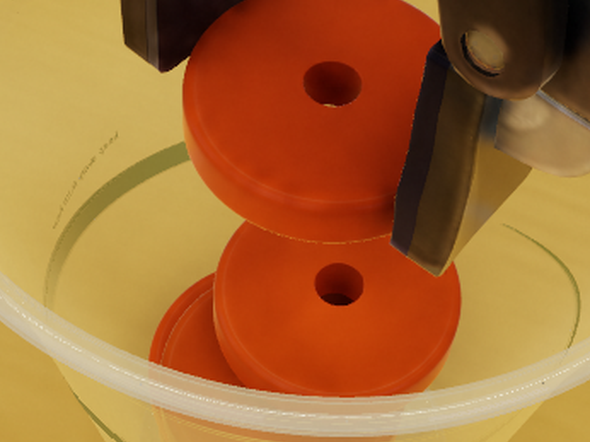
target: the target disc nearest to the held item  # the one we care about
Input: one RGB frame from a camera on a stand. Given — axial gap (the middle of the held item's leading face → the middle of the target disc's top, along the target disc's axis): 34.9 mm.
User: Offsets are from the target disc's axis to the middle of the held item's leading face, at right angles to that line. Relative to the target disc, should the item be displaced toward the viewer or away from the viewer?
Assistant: Toward the viewer

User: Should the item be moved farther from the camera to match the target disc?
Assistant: No

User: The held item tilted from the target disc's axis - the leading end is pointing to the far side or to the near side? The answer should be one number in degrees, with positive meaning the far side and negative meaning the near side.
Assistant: 0
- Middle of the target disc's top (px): (339, 283)
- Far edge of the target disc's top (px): (350, 182)
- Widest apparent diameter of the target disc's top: 246 px
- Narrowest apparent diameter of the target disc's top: 213 px
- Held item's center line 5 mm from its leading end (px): (330, 103)
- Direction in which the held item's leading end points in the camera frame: [-0.09, 0.65, 0.76]
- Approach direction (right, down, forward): [-0.08, 0.64, 0.76]
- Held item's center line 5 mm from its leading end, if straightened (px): (330, 103)
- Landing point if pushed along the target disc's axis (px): (313, 267)
